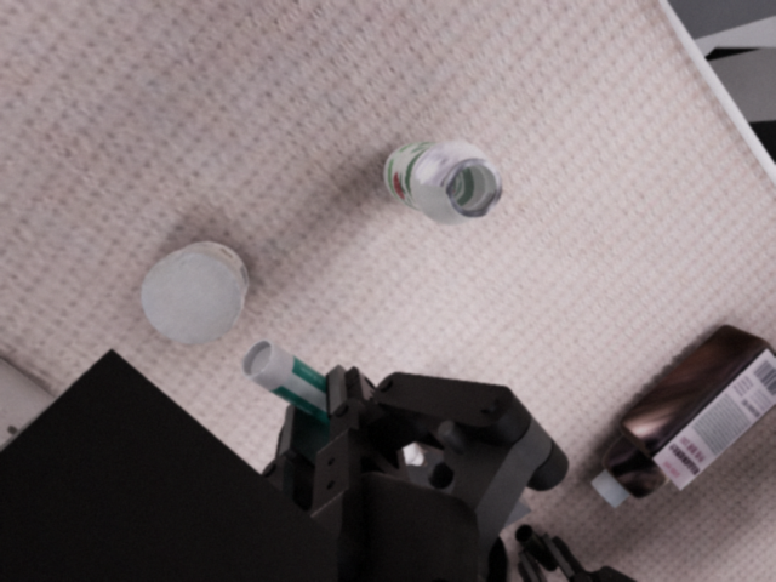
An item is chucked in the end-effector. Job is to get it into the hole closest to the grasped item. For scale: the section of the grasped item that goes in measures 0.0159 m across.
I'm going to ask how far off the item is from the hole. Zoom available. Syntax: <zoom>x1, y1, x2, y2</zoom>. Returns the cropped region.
<zoom>360, 410, 490, 540</zoom>
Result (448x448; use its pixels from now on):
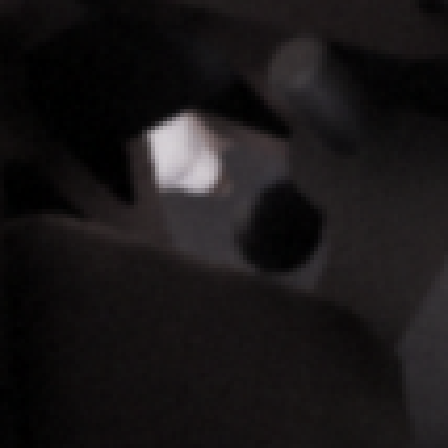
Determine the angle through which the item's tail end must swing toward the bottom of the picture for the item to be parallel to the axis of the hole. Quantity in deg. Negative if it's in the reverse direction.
1
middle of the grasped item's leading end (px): [225, 186]
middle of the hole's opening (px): [278, 222]
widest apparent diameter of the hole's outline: 104 px
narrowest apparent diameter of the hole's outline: 90 px
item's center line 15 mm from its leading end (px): [178, 156]
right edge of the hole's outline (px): [324, 214]
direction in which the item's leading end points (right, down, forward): [0.53, 0.54, 0.65]
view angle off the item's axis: 33°
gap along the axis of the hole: 21.2 mm
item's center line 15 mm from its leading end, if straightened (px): [182, 157]
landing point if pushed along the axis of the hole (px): [281, 224]
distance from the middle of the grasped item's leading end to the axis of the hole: 0.7 mm
